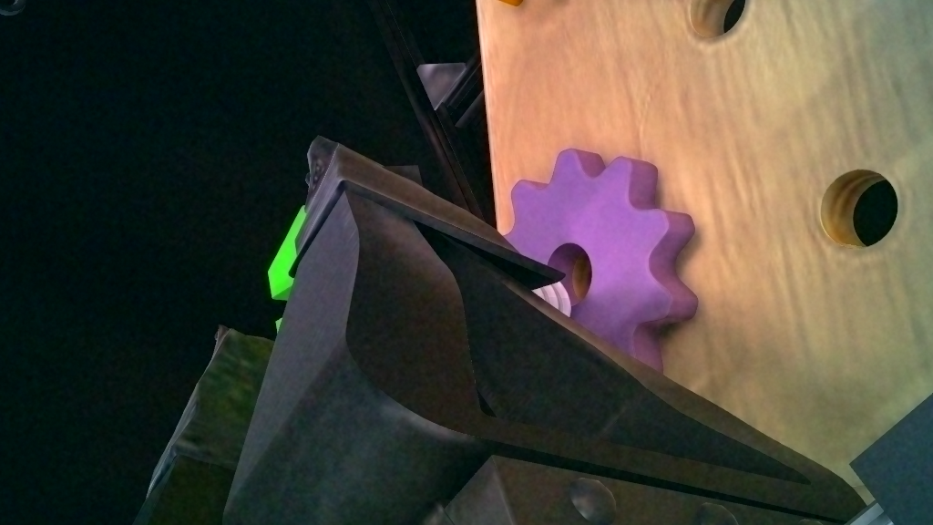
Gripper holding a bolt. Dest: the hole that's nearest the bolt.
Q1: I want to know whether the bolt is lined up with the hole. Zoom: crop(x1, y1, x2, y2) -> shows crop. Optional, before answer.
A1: crop(470, 200, 670, 400)
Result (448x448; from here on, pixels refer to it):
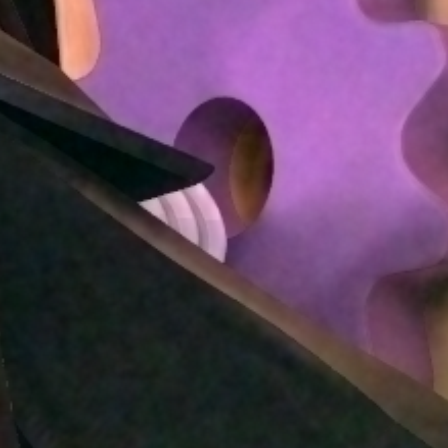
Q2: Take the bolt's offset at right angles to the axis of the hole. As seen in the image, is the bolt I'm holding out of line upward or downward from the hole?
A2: downward
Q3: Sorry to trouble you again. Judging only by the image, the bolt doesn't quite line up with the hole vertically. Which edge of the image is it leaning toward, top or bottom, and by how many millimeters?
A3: Bottom, 6.5 mm
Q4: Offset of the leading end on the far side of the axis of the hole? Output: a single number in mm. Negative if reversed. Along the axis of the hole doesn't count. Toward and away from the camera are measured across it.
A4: -1.6
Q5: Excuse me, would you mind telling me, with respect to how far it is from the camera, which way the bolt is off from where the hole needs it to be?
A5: Too near the camera
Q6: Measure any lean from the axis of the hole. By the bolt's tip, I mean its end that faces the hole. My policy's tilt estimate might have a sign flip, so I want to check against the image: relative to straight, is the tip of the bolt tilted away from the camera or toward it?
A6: The tip is tilted away from the camera.
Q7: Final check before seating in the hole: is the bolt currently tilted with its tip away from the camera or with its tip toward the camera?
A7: It is tilted with its tip 7° away from the camera.
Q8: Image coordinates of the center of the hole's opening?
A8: (219, 167)
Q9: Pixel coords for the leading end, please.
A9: (187, 236)
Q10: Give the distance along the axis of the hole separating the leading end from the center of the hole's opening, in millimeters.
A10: 5.2 mm
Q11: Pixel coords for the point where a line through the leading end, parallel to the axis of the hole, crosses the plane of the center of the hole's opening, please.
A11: (227, 238)
